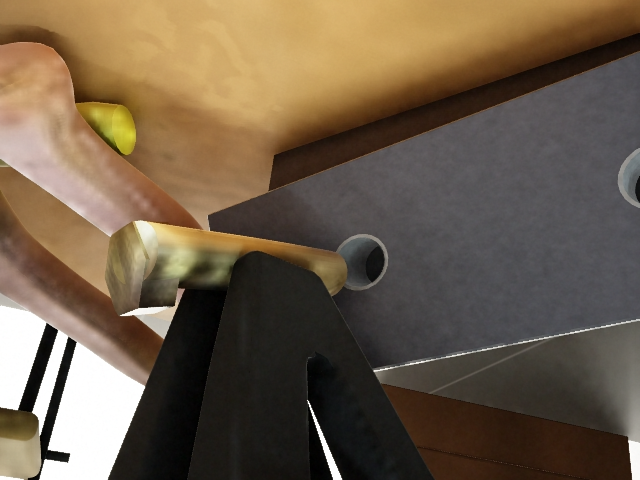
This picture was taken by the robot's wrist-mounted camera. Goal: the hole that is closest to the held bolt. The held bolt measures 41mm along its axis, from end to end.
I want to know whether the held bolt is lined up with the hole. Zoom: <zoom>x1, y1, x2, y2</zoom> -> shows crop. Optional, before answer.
<zoom>190, 170, 440, 420</zoom>
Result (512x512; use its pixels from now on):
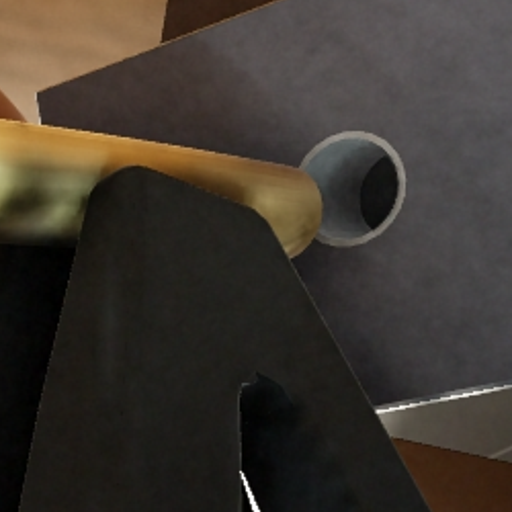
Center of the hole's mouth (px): (347, 188)
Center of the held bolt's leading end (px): (286, 214)
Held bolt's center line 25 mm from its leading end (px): (64, 190)
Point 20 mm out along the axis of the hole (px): (214, 175)
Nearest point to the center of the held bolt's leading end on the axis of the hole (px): (290, 183)
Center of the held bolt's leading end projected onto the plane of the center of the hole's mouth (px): (343, 218)
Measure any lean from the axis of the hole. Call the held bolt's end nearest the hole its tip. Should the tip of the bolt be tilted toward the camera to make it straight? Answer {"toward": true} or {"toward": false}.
{"toward": false}
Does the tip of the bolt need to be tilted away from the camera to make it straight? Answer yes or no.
yes
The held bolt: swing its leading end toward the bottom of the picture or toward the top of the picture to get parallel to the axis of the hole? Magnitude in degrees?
Up, 1.2 deg
